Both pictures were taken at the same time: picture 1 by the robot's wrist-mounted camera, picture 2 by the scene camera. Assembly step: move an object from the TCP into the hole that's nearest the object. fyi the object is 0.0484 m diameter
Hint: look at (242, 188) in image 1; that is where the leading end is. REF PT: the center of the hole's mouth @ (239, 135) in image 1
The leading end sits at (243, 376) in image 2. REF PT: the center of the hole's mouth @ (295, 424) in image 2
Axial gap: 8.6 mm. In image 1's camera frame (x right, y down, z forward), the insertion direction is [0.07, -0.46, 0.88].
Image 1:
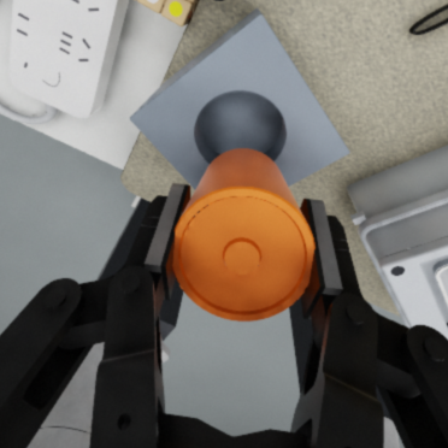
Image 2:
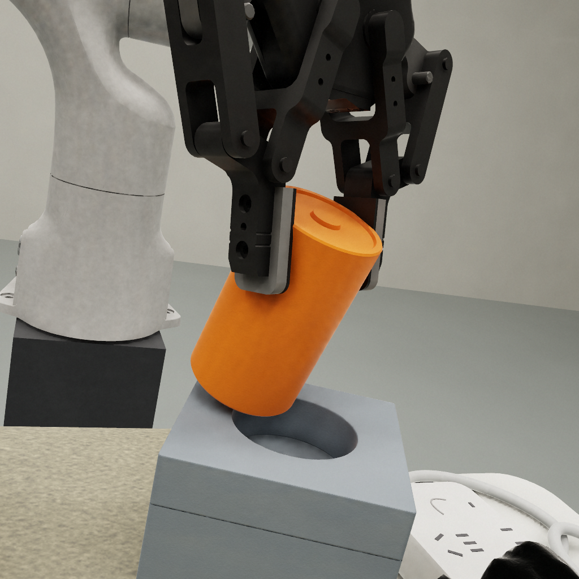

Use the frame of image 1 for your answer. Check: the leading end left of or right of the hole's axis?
right

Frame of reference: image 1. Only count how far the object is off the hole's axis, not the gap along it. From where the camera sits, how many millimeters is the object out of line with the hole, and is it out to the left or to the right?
3.2 mm, to the right
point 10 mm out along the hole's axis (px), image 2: (300, 402)

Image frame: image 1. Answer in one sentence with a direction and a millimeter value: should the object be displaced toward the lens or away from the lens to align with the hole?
It should be displaced 30.1 mm toward the lens.
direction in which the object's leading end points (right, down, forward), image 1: [0.06, -0.17, 0.98]
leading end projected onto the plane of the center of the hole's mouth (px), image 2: (239, 395)
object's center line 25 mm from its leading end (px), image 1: (242, 202)
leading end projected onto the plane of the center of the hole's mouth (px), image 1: (243, 180)
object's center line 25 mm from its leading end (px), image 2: (266, 332)

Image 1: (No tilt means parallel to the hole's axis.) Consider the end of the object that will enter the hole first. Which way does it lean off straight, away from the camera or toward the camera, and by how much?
Away from the camera, 18°

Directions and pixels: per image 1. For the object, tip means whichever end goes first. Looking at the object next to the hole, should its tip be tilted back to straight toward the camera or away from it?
Its tip should be tilted back toward the camera.
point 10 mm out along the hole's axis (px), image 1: (239, 143)

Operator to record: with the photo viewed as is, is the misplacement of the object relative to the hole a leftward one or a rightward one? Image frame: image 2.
Leftward

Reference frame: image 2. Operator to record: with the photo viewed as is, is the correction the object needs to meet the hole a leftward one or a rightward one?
Rightward
